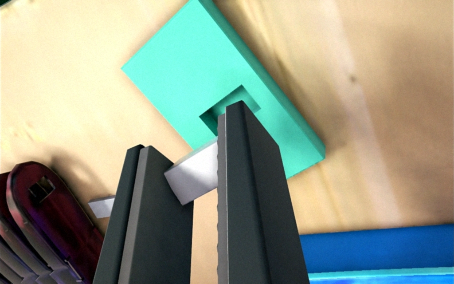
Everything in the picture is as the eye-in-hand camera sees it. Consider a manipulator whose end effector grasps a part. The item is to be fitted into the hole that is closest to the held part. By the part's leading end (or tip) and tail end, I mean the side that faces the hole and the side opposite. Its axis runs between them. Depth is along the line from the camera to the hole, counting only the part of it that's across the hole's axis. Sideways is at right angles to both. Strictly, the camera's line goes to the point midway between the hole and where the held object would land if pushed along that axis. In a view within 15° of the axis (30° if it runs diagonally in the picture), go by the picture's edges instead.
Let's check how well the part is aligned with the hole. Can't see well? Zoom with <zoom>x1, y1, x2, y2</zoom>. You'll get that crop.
<zoom>140, 80, 290, 230</zoom>
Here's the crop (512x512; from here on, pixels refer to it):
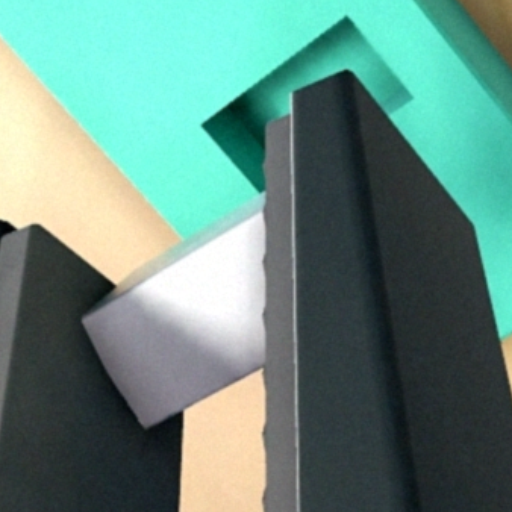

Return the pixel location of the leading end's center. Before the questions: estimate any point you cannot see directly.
(260, 265)

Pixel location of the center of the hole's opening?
(304, 112)

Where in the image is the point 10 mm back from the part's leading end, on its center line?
(216, 311)

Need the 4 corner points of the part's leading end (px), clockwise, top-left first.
(135, 269), (325, 154), (394, 261), (200, 366)

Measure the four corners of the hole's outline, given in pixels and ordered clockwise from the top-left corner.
(200, 125), (346, 15), (414, 98), (265, 199)

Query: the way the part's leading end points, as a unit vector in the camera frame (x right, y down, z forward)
[0.29, -0.30, 0.91]

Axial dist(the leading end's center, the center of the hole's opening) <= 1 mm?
no

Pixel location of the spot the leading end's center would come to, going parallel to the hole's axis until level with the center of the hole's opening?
(340, 112)

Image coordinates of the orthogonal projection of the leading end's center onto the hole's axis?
(214, 263)

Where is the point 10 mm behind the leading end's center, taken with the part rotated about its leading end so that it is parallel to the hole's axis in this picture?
(224, 333)

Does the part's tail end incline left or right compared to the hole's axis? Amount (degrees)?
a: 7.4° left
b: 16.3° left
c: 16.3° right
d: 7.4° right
a

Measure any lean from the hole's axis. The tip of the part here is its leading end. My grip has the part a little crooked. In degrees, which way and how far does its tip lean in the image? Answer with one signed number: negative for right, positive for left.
-7.4°

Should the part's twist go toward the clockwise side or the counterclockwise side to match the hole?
counterclockwise

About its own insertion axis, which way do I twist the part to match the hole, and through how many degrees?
Counterclockwise, through 3.6 degrees.

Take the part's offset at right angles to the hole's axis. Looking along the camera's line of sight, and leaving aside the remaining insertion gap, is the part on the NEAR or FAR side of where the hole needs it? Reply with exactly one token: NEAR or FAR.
NEAR

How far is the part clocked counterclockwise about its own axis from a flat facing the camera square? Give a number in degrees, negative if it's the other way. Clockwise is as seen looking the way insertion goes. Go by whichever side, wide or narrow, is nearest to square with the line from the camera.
-15.1

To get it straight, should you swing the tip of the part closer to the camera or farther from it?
closer

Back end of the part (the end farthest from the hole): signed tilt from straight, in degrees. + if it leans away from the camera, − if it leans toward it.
-7.7°

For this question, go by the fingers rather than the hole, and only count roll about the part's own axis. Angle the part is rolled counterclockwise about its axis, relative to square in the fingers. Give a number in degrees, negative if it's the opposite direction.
8.8
